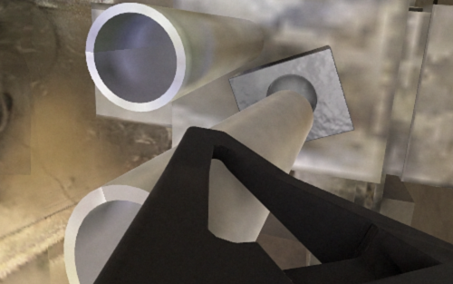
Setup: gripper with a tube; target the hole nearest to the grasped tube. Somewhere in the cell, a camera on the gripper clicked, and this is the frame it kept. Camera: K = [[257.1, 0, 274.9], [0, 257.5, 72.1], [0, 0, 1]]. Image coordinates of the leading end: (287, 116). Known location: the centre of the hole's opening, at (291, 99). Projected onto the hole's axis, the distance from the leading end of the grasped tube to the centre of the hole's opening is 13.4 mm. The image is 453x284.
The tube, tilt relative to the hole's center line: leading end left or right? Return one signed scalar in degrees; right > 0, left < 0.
8.5

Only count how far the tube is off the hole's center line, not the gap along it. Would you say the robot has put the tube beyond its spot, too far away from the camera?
Yes

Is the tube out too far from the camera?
Yes

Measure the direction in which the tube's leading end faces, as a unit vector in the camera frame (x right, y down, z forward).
[0.27, -0.07, 0.96]

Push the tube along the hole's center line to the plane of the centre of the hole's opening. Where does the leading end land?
(288, 111)

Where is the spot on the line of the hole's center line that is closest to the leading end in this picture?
(289, 103)

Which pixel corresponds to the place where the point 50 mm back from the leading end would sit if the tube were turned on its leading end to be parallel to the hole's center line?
(279, 140)
